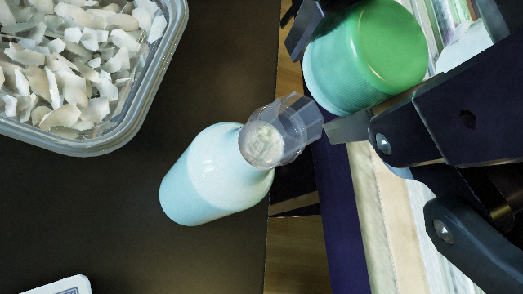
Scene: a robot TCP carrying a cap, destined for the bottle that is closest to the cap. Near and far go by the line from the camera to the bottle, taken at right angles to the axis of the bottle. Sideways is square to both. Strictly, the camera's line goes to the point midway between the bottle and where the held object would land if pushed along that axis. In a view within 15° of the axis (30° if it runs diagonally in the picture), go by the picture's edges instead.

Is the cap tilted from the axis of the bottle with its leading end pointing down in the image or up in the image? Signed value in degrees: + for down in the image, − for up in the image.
-5
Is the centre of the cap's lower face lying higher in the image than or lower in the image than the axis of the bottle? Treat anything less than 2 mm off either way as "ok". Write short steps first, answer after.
Leading end at (340, 74), bottle at (300, 117)
Gap along the axis ≈ 25.0 mm
Pushed straight on, it lands at (296, 108)
Its miss has a component of 9.8 px up in the image
Scale that way ≈ 2.84 px/mm
Offset = 9.8 / 2.84 = 3.5 mm
Final answer: higher
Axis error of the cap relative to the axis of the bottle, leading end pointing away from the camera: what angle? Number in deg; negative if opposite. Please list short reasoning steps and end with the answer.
If it were straight, the cap would be seen about 49° from end-on
It's seen about 43° from end-on
Its rear end leans 49 - 43 = 6° towards the camera, so its leading end points away from the camera
Final answer: +6
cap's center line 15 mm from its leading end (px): (377, 52)
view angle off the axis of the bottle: 39 deg
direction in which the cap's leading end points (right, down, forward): [-0.40, 0.17, 0.90]
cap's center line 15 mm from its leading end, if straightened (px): (378, 45)
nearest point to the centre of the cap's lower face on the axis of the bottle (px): (345, 85)
